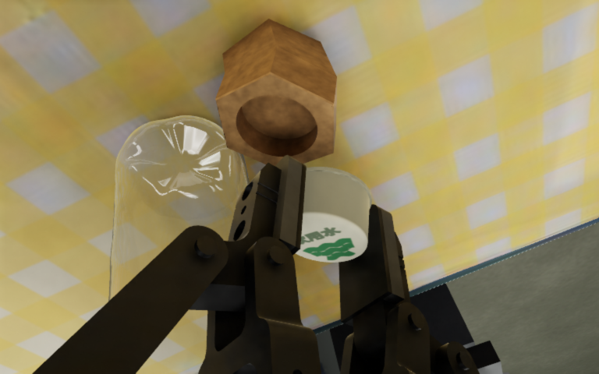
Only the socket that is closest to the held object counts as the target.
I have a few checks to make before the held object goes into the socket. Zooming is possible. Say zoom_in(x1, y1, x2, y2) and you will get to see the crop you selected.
zoom_in(120, 0, 460, 340)
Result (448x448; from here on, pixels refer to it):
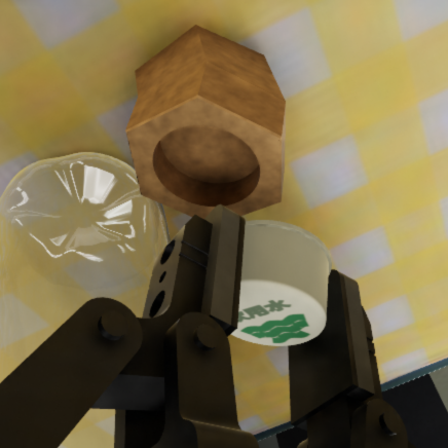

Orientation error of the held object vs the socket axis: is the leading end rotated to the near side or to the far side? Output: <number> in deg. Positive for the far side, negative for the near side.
-4

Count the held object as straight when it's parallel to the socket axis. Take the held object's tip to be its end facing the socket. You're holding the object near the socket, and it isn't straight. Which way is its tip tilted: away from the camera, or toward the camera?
toward

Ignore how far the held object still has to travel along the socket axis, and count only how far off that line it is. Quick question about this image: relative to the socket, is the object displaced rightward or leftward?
It's displaced rightward.
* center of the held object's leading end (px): (272, 257)
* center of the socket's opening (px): (206, 168)
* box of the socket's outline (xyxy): [152, 125, 260, 206]
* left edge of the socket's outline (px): (152, 159)
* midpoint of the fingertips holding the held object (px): (267, 280)
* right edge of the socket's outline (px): (259, 177)
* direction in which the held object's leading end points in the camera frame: [0.16, -0.80, 0.58]
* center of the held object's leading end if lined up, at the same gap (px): (188, 248)
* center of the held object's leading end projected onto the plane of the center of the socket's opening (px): (280, 176)
